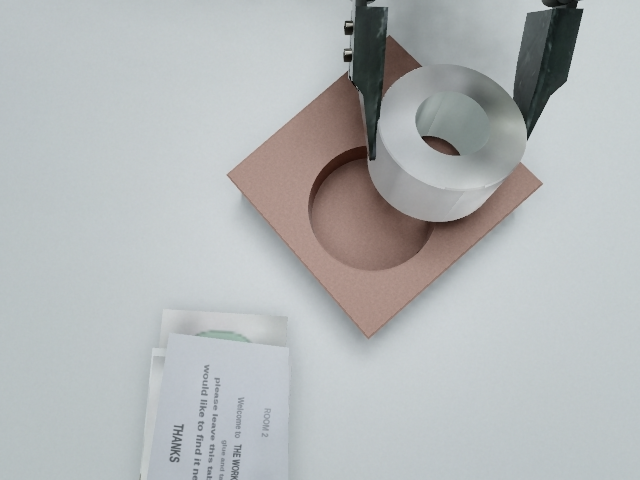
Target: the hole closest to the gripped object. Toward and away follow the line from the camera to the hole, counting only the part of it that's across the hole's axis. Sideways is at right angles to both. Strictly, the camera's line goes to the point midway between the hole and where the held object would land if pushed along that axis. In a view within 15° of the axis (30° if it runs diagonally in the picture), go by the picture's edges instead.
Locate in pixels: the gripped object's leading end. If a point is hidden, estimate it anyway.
(431, 163)
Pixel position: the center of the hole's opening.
(371, 206)
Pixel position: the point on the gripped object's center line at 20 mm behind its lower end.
(443, 140)
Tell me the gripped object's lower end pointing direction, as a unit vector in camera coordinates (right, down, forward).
[-0.03, 0.35, 0.94]
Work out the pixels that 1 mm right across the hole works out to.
2.0
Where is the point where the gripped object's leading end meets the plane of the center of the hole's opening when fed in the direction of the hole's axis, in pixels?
(428, 168)
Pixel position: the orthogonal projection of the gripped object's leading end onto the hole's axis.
(372, 202)
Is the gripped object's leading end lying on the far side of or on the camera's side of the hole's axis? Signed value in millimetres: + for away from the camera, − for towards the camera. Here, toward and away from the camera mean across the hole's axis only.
28.7
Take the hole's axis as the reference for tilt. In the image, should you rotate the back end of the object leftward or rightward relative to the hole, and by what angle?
Leftward, 1.5°
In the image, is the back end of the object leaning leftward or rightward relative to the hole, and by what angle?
Rightward, 1.5°
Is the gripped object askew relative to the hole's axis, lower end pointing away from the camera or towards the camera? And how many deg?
13.5° towards
